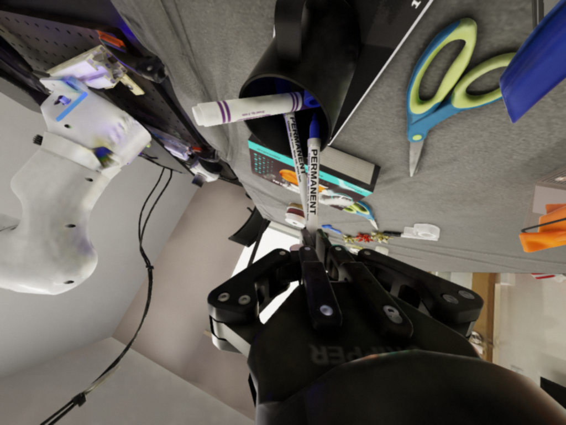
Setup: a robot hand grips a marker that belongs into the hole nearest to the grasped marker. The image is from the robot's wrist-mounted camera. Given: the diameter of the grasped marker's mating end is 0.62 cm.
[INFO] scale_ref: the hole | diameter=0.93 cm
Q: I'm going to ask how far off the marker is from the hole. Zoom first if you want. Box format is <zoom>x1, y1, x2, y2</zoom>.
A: <zoom>270, 60, 370, 160</zoom>
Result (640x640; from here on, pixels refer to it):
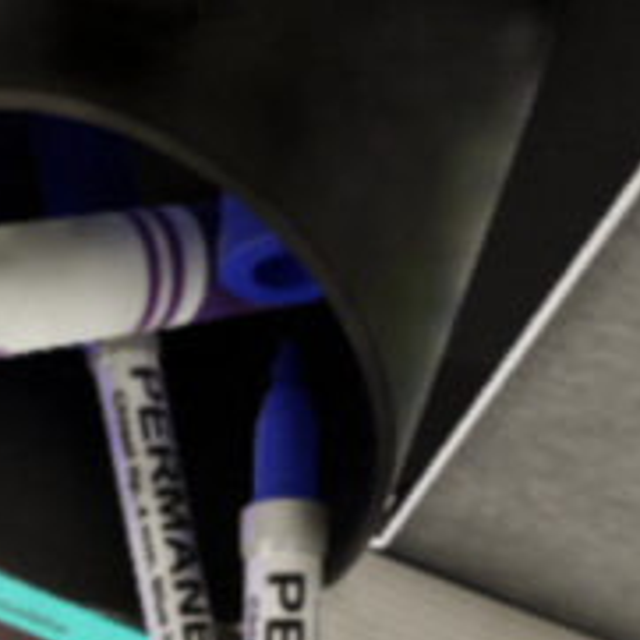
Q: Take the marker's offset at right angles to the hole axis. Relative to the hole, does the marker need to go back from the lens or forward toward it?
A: Forward toward the lens, 3 mm.
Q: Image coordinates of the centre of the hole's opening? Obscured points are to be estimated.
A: (288, 272)
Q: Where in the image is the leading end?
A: (288, 342)
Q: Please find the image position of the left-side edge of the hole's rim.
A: (253, 274)
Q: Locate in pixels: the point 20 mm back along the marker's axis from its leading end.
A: (284, 490)
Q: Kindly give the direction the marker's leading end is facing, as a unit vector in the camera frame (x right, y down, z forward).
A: [0.01, -1.00, -0.10]
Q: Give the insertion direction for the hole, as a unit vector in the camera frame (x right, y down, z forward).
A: [0.01, -0.99, -0.12]
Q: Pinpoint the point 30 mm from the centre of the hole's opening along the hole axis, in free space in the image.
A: (281, 501)
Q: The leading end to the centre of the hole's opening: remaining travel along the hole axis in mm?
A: 8 mm
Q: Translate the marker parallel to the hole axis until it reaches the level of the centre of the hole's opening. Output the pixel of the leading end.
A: (290, 283)
